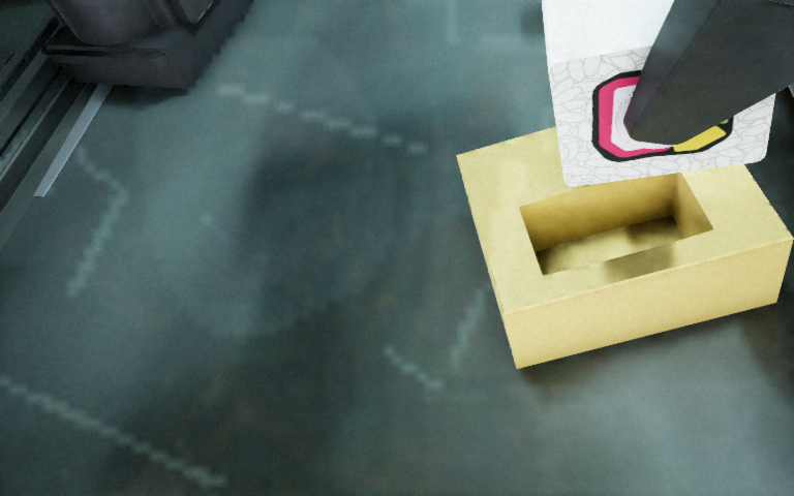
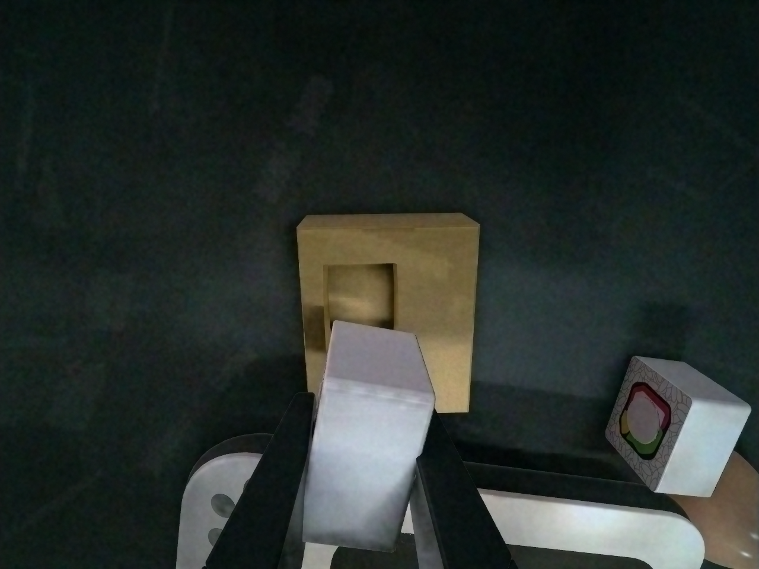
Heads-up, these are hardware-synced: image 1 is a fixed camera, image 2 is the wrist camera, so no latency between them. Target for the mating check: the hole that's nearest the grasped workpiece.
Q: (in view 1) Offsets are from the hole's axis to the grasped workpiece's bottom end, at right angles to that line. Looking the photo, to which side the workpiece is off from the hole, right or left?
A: Right
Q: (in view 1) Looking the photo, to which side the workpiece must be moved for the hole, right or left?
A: Left
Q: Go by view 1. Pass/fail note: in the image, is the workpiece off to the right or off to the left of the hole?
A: Off to the right
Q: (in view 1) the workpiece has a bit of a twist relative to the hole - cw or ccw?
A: cw
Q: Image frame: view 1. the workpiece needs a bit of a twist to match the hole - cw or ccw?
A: ccw
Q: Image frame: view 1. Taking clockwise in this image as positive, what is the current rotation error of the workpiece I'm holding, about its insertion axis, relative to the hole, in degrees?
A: +12°
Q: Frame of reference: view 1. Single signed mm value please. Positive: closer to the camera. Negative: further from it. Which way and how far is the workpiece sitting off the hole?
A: -2.6
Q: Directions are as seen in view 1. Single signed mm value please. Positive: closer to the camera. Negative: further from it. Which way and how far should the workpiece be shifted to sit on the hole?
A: 2.6
